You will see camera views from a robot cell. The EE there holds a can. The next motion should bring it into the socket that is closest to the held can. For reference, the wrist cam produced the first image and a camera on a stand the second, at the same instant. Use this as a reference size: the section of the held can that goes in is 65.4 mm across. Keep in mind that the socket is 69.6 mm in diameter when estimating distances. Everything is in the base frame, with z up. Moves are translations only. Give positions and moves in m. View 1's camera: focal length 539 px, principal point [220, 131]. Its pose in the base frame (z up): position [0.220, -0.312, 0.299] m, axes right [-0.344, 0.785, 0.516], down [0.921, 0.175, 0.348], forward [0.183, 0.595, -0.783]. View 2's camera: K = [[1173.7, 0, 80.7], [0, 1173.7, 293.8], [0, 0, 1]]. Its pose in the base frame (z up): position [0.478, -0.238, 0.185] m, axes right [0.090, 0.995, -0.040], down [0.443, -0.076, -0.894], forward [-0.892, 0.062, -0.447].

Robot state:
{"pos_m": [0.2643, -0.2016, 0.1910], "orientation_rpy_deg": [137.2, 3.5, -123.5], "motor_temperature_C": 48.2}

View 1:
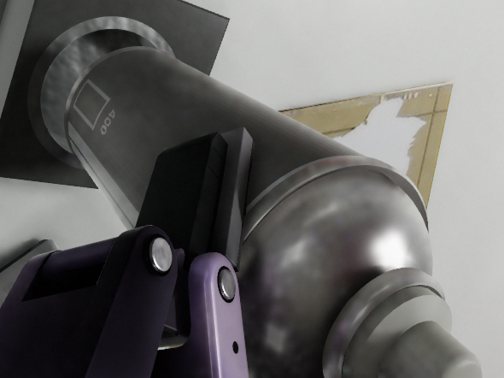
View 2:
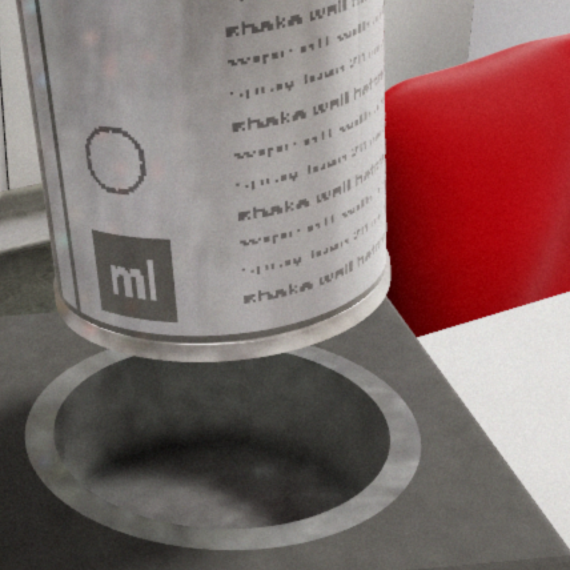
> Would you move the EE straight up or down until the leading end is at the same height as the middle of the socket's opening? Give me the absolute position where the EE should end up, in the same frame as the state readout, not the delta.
[0.2643, -0.2016, 0.1575]
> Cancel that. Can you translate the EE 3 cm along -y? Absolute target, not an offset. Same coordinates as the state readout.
[0.2643, -0.2316, 0.1910]
